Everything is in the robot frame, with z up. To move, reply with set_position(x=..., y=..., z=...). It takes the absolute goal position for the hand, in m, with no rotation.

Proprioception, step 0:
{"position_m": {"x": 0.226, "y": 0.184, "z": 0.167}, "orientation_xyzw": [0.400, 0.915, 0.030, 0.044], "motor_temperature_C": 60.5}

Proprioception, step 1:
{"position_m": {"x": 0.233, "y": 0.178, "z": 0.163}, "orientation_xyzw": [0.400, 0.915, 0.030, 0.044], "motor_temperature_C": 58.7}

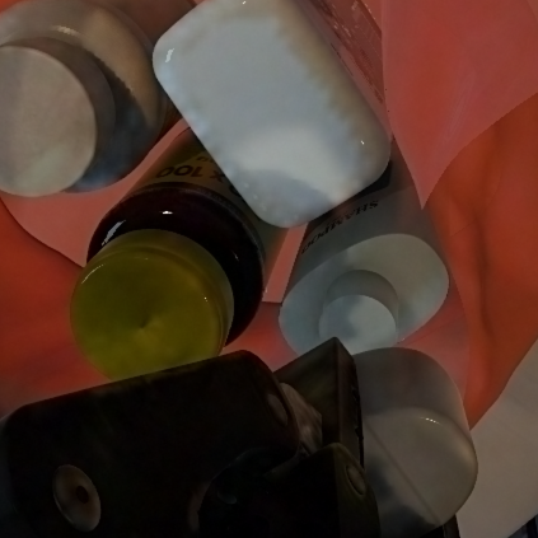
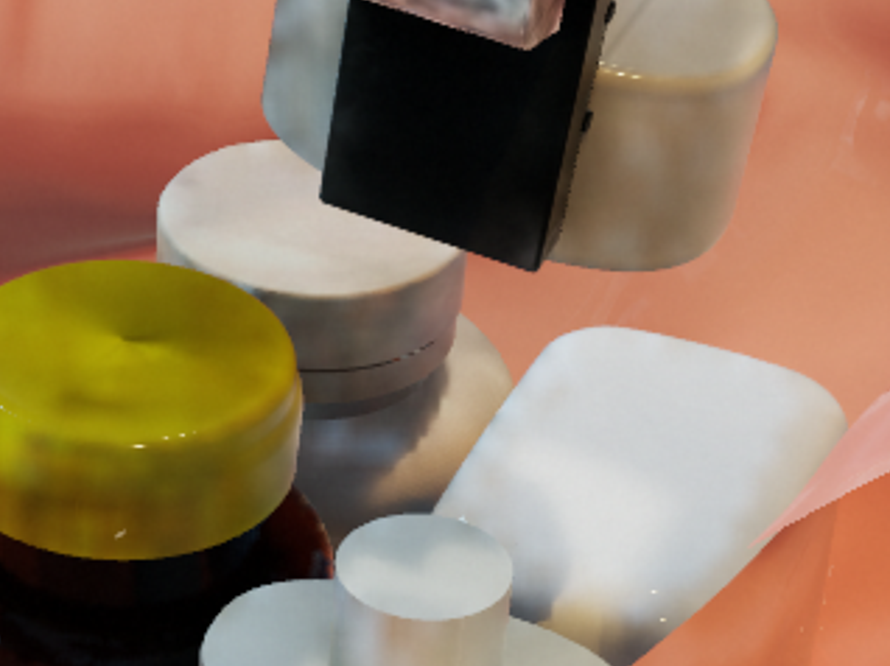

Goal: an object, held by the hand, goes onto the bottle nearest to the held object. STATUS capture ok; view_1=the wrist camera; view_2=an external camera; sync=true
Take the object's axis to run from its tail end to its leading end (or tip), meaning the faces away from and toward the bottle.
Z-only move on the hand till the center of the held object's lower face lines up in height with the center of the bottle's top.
set_position(x=0.233, y=0.178, z=0.115)

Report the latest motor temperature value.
58.7 C

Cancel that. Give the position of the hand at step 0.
{"x": 0.226, "y": 0.184, "z": 0.167}
